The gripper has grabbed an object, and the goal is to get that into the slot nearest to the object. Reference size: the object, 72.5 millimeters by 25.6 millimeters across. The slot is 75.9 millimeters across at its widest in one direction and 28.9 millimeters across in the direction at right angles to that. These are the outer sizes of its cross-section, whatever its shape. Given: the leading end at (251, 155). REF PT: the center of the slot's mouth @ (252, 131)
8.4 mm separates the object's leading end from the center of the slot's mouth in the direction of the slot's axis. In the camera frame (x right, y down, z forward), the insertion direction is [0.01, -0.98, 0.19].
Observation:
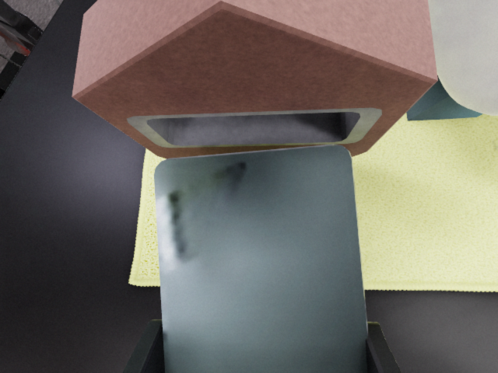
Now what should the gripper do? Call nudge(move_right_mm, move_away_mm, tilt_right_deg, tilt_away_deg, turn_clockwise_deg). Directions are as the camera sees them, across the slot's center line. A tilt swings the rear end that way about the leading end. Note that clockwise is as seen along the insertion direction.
nudge(0.3, -3.5, -5, -8, -1)
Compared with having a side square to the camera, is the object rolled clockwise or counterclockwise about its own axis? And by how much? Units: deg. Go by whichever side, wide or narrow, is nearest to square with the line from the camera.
Counterclockwise, 4°
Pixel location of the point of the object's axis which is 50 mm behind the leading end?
(260, 282)
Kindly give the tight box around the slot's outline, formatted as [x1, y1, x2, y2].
[141, 111, 364, 146]
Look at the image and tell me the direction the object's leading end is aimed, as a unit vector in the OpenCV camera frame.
[-0.07, -1.00, 0.05]
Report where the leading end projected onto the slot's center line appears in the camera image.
(251, 152)
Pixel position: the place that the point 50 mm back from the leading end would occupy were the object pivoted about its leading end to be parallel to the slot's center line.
(249, 287)
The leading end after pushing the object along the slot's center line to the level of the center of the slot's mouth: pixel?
(251, 134)
